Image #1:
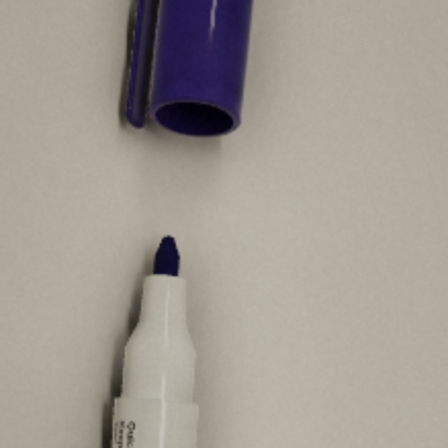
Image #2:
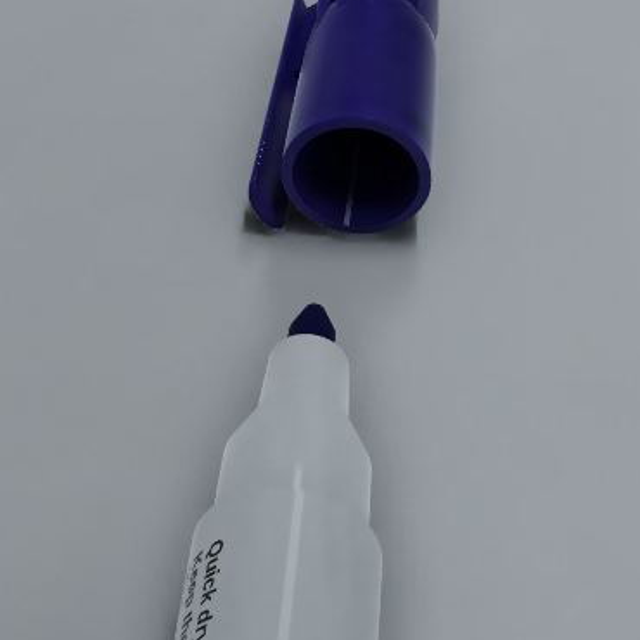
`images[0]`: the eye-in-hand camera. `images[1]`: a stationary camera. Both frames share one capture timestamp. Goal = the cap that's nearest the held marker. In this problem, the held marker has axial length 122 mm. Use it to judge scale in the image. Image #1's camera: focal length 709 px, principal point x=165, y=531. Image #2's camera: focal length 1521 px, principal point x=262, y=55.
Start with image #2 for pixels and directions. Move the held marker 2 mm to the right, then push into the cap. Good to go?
Not yet. Tilt the held marker's back end 2 degrees further from the camera, pivoting on its leading end. Then make that move, and push it straight in.
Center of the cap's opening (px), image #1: x=194, y=119
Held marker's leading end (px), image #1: x=168, y=235
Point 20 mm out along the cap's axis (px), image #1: x=181, y=243
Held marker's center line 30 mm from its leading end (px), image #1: x=156, y=410
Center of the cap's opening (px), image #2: x=355, y=178
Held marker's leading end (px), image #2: x=315, y=307
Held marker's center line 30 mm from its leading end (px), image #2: x=284, y=569
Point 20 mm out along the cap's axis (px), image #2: x=337, y=314
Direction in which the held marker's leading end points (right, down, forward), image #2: [0.11, -0.54, 0.84]
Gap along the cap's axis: 19 mm
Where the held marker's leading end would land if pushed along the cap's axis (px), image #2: x=333, y=181
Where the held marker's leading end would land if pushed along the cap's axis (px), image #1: x=180, y=118
